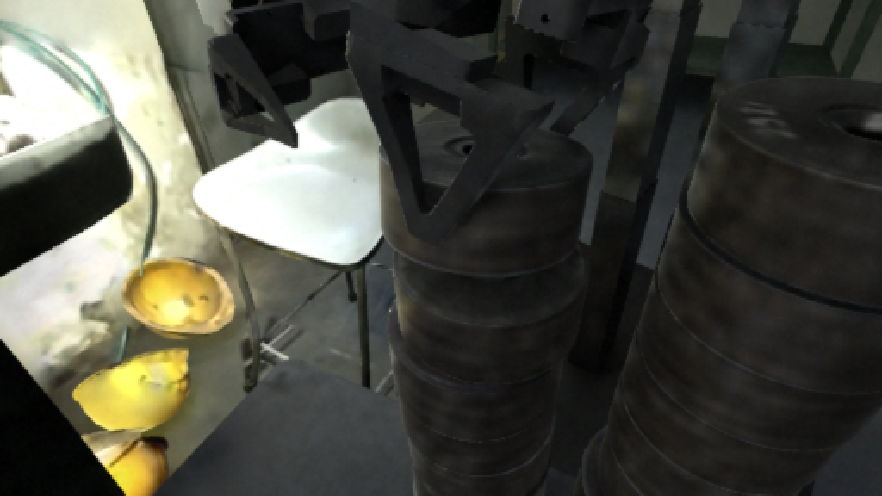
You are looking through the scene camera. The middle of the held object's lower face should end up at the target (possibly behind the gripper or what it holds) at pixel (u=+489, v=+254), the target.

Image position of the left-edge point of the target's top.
x=393, y=251
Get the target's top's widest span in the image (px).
199 px
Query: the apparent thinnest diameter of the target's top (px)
122 px
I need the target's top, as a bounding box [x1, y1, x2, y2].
[392, 202, 590, 325]
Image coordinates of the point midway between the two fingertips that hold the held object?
x=479, y=199
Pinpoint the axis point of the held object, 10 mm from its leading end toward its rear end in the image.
x=480, y=206
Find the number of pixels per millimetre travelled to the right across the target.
2.0
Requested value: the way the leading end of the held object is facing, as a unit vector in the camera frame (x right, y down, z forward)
[-0.03, 0.87, 0.49]
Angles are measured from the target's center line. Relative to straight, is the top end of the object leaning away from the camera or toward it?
It leans 8 degrees away from the camera.
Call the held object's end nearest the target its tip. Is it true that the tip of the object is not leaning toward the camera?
No
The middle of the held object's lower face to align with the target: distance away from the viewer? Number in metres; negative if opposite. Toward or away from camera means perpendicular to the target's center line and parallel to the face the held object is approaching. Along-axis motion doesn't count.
-0.0096
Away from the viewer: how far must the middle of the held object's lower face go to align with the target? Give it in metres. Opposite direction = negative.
-0.0096
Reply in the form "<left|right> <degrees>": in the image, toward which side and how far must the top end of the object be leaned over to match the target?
left 3
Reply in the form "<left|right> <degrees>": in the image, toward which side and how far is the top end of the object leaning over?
right 3
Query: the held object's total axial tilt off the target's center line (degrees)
9°
